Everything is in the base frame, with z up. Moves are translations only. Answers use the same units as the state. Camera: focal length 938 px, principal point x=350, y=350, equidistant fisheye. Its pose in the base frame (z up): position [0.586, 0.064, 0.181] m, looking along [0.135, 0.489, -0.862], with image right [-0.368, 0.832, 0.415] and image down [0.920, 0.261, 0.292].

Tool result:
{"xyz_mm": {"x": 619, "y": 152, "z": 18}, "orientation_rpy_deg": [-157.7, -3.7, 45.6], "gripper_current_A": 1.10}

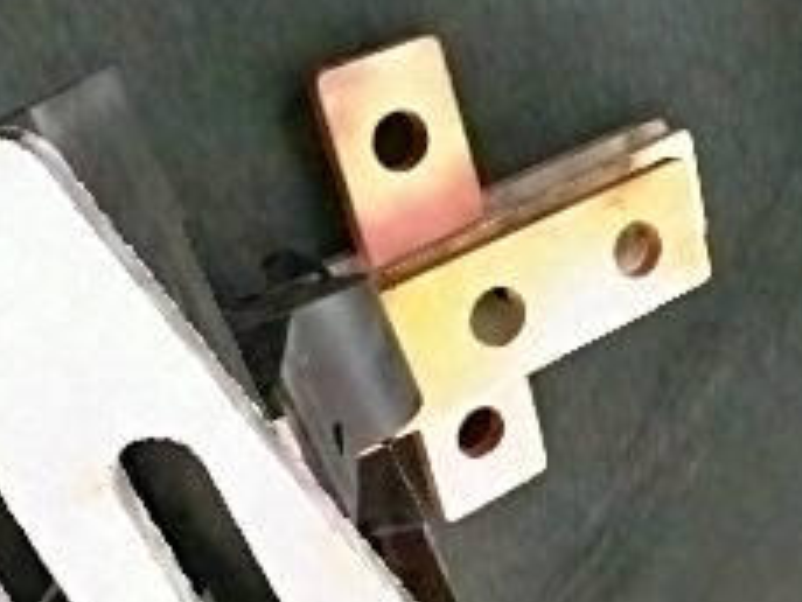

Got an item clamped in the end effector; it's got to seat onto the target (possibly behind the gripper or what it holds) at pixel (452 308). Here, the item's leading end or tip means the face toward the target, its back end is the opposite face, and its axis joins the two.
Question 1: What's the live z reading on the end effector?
18 mm

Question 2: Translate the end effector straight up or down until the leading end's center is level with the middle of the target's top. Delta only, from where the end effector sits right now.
{"x": 0, "y": 0, "z": -7}
